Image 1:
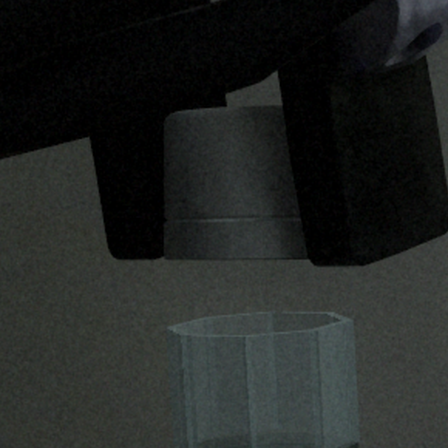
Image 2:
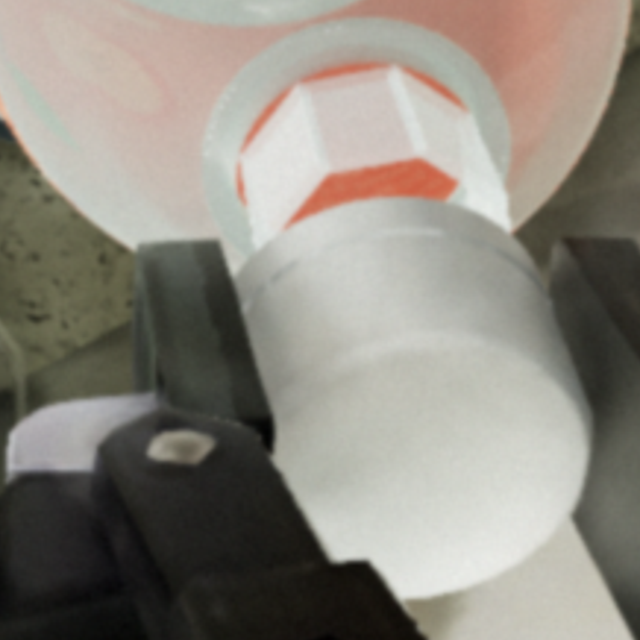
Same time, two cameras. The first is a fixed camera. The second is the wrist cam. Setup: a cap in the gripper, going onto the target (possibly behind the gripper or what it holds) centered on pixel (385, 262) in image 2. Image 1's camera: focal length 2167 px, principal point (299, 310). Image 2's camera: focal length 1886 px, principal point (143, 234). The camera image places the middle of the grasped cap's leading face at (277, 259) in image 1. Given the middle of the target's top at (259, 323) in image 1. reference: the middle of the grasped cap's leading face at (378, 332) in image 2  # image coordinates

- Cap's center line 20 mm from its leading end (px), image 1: (276, 112)
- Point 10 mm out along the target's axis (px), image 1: (255, 250)
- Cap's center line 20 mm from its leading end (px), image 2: (419, 481)
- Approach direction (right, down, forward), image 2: [-0.04, -0.50, 0.86]
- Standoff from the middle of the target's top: 8.6 mm
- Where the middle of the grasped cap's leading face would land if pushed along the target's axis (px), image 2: (364, 284)
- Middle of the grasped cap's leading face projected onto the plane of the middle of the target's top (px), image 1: (281, 321)

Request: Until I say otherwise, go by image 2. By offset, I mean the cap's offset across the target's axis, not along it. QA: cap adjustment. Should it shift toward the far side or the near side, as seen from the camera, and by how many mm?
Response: Near side, 1.7 mm

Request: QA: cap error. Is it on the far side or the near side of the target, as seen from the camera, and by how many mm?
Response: Far side, 1.7 mm

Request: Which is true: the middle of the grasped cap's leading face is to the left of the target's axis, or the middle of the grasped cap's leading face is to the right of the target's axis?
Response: Left

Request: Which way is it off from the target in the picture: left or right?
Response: Left

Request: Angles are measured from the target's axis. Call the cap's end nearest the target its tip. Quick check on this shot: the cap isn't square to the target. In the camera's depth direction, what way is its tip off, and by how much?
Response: Toward the camera, 6°

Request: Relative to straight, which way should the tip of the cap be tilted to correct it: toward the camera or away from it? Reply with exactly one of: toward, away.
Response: away

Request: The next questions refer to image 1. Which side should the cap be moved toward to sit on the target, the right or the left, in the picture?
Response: left

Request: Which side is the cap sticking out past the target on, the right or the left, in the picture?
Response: right
